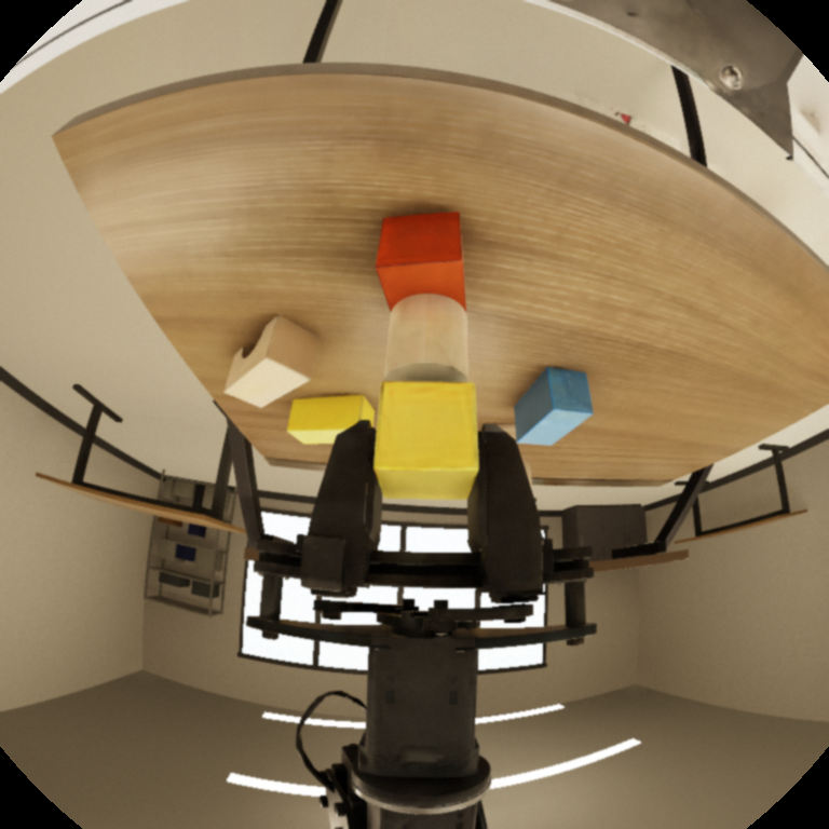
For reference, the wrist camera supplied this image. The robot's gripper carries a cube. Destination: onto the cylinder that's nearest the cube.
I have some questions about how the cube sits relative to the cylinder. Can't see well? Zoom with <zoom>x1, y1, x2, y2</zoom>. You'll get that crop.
<zoom>300, 360, 530, 590</zoom>
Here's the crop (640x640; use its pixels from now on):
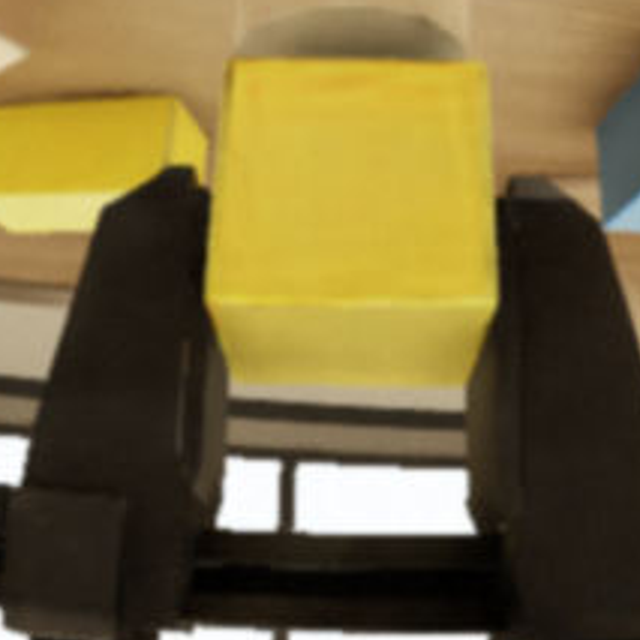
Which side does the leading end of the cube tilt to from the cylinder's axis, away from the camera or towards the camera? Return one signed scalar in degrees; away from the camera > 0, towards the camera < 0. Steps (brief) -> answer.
If it were straight, the cube would be seen about 65° from end-on
It's seen about 59° from end-on
Its rear end leans 65 - 59 = 6° towards the camera, so its leading end points away from the camera
=> 6
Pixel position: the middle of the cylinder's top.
[351, 68]
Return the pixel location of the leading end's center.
[355, 123]
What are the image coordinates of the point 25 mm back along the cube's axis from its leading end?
[352, 316]
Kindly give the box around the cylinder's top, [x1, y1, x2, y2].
[233, 5, 469, 120]
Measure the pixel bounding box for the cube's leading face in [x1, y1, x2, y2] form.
[223, 53, 489, 180]
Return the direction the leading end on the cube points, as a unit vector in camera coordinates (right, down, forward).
[0.03, -0.87, 0.49]
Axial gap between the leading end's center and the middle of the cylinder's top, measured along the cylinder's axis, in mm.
7.5 mm
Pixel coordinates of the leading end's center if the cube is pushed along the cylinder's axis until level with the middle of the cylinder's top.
[356, 69]
